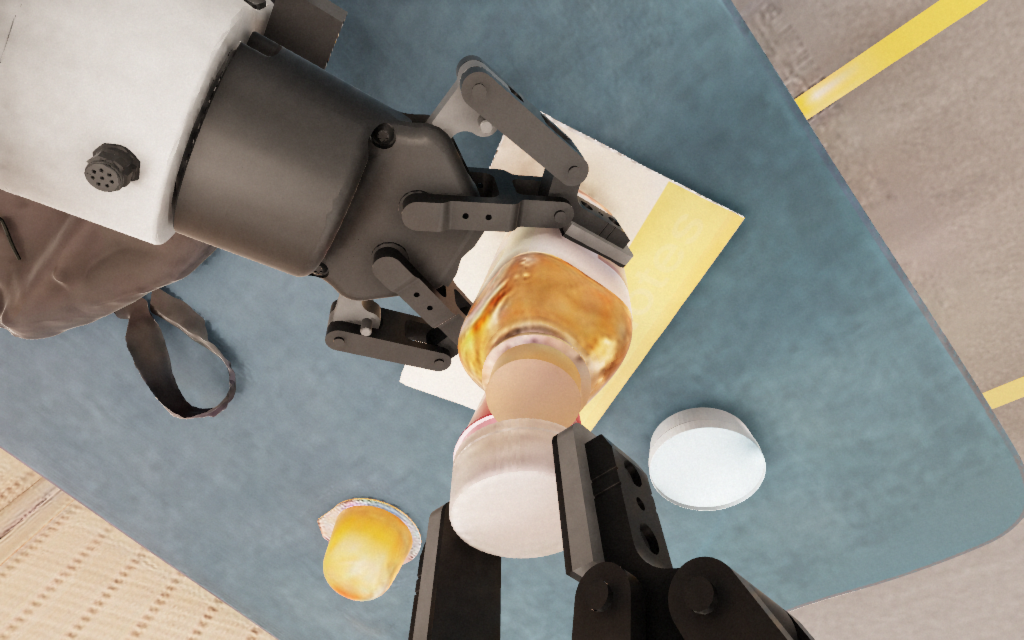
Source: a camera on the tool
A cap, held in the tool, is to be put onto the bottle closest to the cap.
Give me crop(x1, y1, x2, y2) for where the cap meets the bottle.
crop(370, 300, 670, 600)
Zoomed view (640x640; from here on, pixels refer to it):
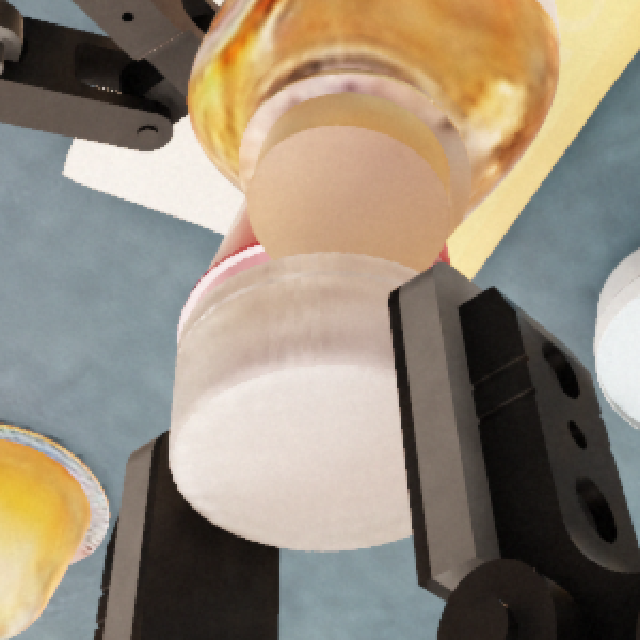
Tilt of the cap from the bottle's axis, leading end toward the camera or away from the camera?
toward
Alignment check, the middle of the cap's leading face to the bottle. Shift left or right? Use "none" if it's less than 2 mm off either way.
none
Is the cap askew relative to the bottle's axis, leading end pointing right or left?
left
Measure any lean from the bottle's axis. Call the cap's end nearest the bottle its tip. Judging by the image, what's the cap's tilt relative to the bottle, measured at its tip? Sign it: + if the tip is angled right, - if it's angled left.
-9.8°
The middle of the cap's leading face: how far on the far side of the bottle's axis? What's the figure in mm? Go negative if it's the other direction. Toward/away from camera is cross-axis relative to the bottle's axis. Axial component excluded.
0.0
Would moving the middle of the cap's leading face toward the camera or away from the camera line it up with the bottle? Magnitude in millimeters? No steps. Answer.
0.0 mm
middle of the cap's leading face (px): (325, 353)
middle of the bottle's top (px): (348, 213)
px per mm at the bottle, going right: 6.4
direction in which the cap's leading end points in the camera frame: [-0.02, -0.59, 0.81]
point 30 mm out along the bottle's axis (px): (324, 350)
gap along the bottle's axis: 30.5 mm
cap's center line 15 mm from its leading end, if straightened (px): (310, 442)
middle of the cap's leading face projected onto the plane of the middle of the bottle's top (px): (348, 214)
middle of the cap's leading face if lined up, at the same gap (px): (324, 353)
